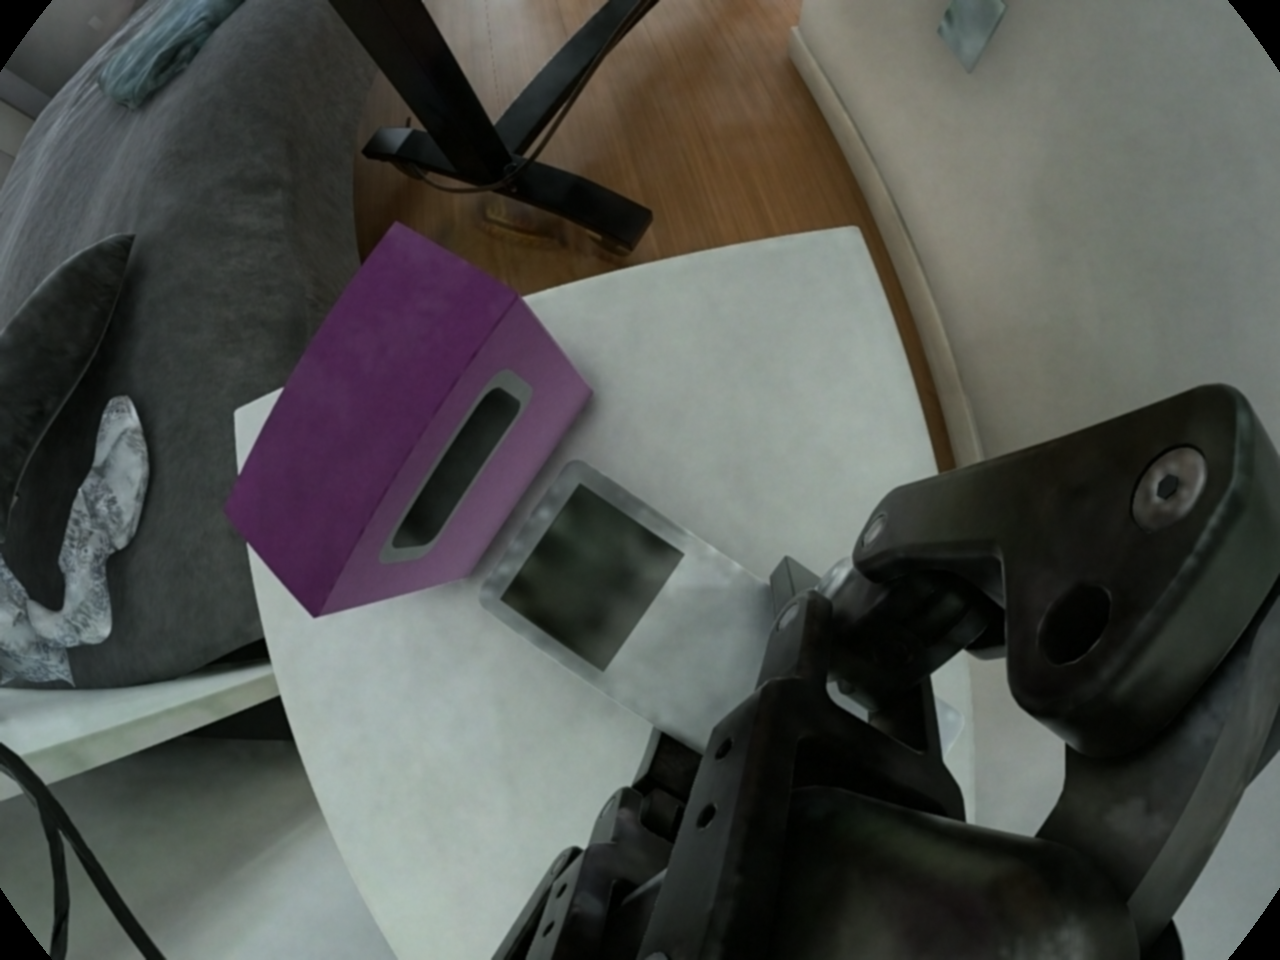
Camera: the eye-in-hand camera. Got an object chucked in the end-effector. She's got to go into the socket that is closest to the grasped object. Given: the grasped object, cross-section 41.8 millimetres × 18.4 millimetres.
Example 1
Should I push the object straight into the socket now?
No. Turn the object 7 deg counterclockwise, as seen from its back end. Then push it straight in.
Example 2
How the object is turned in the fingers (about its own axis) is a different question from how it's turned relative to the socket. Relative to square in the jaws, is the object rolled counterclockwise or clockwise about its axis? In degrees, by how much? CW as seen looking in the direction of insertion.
Clockwise, 20 deg
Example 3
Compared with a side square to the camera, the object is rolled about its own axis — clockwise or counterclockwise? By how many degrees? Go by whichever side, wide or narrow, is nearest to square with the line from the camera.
Counterclockwise, 4 deg
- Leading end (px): (526, 528)
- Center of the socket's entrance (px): (457, 472)
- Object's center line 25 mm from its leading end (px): (612, 588)
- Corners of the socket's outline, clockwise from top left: (493, 382), (524, 403), (431, 544), (385, 549)
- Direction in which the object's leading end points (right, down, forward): [-0.83, -0.56, 0.09]
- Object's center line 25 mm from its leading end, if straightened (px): (610, 591)
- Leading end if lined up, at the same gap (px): (527, 527)
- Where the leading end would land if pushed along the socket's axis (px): (456, 473)
